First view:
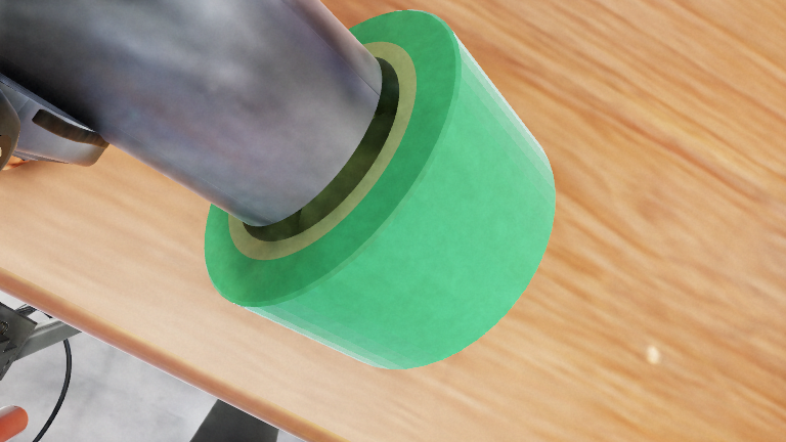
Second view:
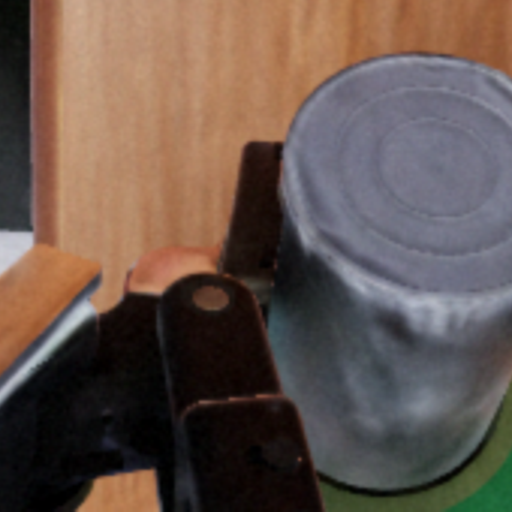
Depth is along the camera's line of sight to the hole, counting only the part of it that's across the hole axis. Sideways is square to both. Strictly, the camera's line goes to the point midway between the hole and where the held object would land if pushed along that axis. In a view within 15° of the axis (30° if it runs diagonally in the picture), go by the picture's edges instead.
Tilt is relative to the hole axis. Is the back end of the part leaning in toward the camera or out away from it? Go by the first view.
away

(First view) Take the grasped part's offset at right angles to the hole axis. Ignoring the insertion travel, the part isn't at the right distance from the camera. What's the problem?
It's too close to the camera.
